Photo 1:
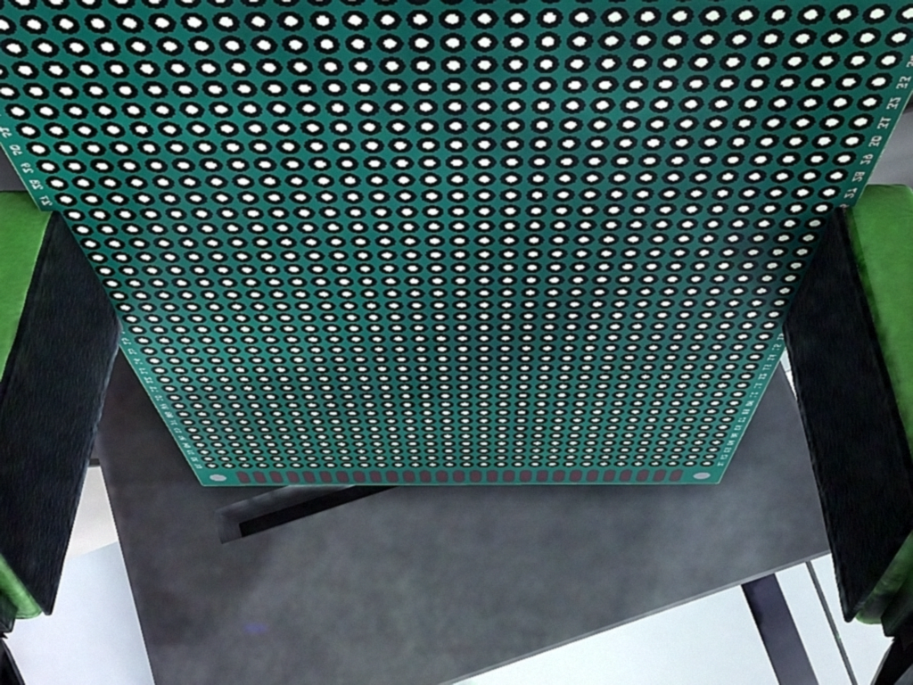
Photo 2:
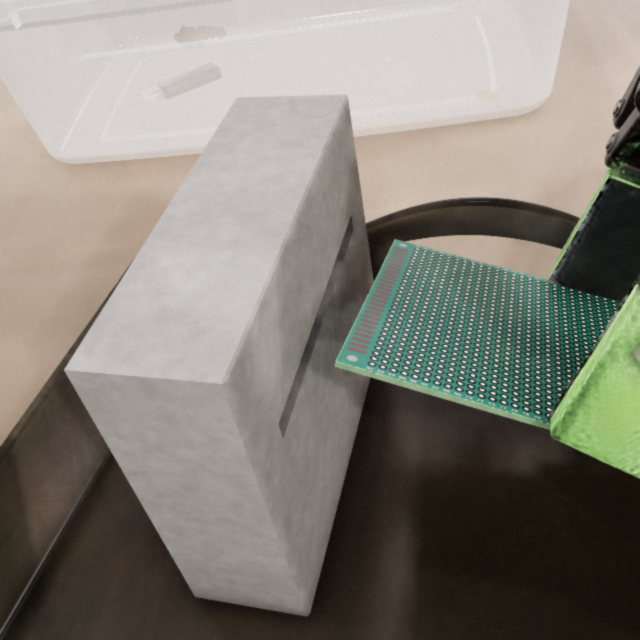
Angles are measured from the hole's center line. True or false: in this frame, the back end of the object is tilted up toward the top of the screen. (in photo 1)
True
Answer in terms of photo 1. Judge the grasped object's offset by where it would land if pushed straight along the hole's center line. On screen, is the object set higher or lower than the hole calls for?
lower
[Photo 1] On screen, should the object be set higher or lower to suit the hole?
higher
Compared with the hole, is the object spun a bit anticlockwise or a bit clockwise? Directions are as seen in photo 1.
clockwise
